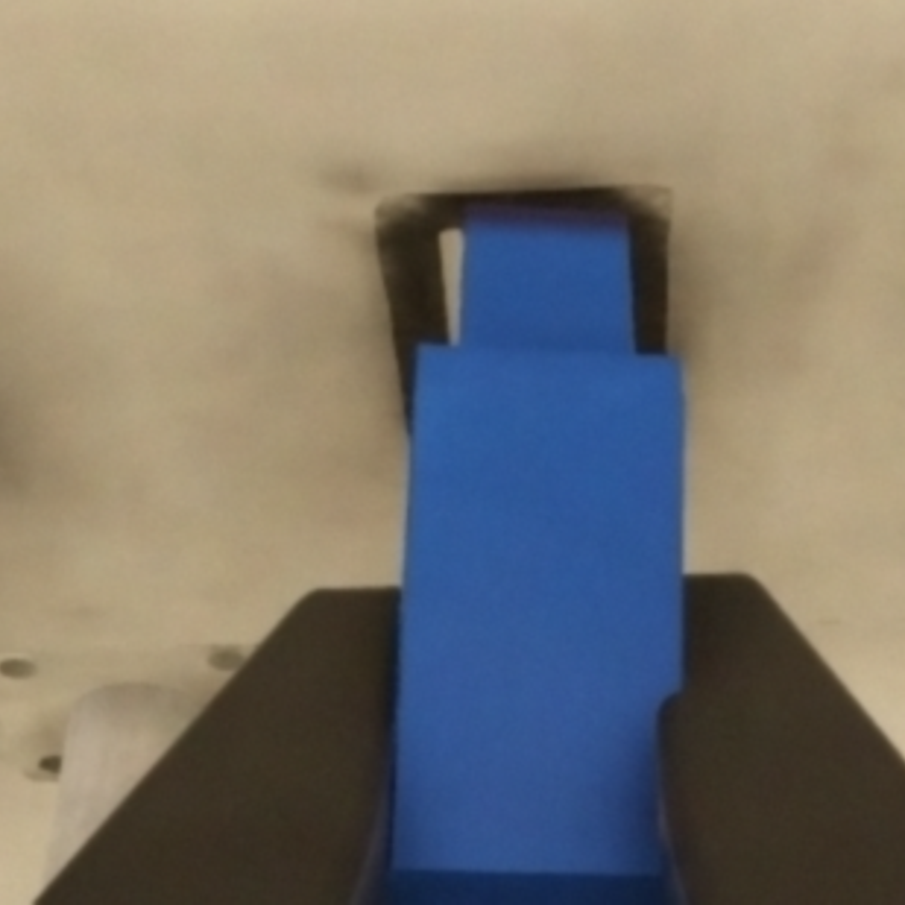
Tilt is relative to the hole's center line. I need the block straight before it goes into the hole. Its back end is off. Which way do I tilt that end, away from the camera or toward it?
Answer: Away from the camera.

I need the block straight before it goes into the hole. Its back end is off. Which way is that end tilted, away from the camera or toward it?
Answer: Toward the camera.

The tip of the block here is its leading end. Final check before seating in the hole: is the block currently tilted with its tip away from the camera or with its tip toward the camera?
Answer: It is tilted with its tip 12° away from the camera.

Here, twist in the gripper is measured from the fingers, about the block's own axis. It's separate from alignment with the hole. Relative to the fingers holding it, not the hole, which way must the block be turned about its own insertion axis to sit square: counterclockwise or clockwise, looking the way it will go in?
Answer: Counterclockwise

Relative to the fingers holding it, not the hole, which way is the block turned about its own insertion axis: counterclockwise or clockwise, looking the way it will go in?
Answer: Clockwise

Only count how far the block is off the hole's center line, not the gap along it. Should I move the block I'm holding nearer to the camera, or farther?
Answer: I should move it farther.

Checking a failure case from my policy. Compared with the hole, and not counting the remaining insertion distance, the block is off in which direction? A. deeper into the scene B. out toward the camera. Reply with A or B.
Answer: B

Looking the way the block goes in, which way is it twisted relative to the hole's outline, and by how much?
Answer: Clockwise, 6°

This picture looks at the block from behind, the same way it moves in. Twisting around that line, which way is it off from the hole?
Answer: Clockwise.

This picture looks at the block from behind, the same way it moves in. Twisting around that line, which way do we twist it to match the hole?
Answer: Counterclockwise.
